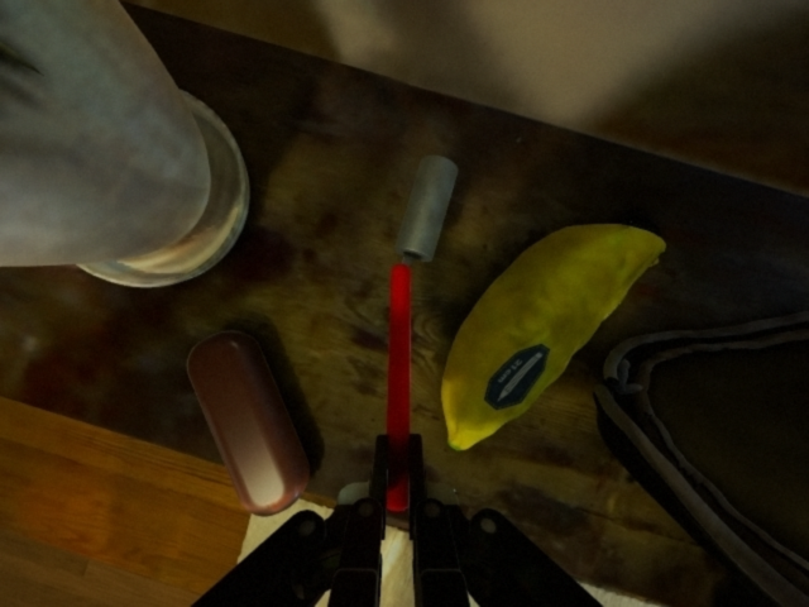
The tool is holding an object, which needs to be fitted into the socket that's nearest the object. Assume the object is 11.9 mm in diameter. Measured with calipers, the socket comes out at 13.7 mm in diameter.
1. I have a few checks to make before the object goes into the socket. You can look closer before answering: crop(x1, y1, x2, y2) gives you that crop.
crop(340, 210, 470, 340)
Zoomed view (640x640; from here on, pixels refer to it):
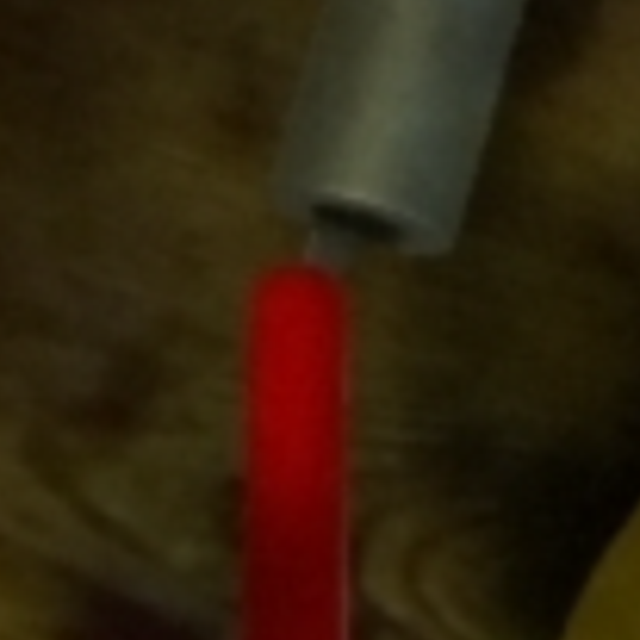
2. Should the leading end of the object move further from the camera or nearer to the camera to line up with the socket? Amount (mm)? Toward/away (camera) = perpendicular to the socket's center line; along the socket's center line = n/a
Can't tell exactly from this view: probably between 1.0 mm nearer and 14.0 mm further. I'd look again from closer, or from another side.
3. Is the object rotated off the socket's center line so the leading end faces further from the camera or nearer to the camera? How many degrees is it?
18 degrees further
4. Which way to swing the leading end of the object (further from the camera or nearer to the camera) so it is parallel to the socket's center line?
Nearer
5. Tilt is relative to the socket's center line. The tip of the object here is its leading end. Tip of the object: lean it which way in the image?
Right
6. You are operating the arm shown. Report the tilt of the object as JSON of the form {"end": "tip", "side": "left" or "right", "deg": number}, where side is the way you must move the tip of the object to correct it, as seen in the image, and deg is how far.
{"end": "tip", "side": "right", "deg": 14}
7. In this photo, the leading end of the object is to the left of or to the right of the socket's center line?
Left
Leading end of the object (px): [300, 280]
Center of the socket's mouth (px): [359, 223]
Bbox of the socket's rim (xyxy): [308, 204, 411, 241]
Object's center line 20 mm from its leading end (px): [297, 427]
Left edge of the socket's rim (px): [308, 207]
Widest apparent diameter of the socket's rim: 106 px
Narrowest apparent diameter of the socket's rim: 23 px
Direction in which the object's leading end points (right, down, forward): [0.01, -0.94, 0.33]
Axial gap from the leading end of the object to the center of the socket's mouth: 10.0 mm
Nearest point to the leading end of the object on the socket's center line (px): [338, 296]
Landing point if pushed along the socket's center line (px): [322, 204]
